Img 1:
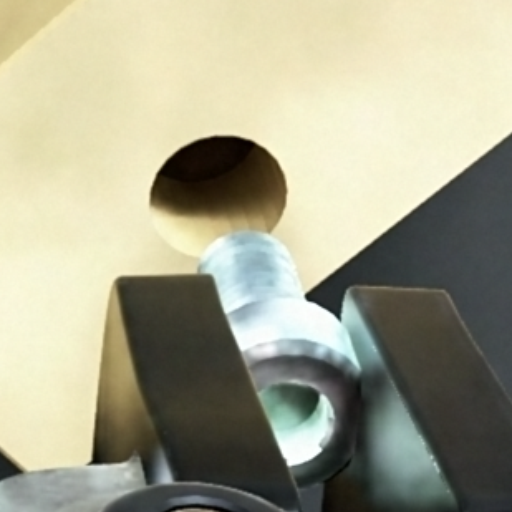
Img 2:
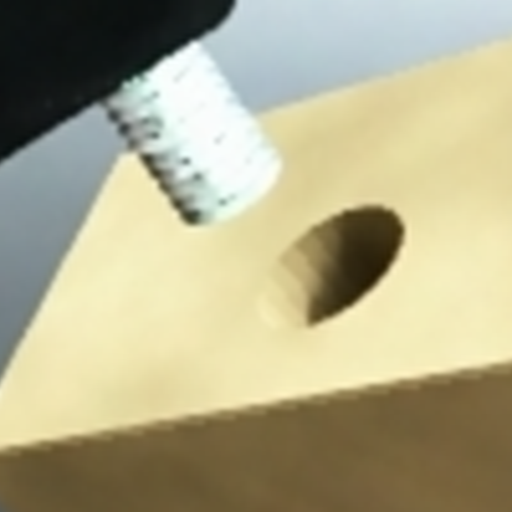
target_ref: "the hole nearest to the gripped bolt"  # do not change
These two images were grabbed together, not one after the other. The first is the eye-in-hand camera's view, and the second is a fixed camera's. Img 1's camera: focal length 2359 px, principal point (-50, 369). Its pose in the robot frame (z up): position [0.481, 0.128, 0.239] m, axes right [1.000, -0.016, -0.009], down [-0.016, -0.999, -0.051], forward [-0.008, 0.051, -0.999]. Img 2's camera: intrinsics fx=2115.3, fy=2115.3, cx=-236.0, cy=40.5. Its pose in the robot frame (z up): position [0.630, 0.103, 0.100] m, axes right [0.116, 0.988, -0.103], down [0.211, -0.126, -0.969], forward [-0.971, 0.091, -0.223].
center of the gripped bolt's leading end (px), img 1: (244, 275)
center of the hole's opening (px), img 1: (218, 197)
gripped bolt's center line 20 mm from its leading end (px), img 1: (279, 396)
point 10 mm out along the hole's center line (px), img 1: (236, 257)
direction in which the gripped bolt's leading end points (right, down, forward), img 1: [-0.01, -0.46, 0.89]
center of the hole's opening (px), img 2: (329, 266)
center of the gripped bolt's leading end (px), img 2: (229, 187)
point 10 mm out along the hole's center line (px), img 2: (242, 161)
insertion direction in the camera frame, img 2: [0.64, 0.72, 0.27]
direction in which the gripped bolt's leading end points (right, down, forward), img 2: [0.59, 0.77, 0.25]
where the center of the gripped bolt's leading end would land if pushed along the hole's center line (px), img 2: (314, 288)
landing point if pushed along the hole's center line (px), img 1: (227, 216)

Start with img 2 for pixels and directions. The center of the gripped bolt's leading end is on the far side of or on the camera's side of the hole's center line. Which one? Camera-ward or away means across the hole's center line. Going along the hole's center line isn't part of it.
camera's side

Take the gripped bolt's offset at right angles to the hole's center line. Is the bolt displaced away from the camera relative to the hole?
No

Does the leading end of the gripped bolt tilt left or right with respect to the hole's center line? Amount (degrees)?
left, 4.2°

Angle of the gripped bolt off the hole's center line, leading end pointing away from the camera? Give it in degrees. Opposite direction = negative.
-2.1

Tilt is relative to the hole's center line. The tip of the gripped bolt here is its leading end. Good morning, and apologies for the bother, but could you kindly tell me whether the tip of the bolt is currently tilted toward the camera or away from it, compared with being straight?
Toward

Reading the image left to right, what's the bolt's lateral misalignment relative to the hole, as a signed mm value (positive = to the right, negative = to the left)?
-2 mm

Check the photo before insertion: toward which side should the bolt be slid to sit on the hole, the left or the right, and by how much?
The right, 2 mm

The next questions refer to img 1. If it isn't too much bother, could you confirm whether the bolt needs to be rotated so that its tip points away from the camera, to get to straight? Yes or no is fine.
No
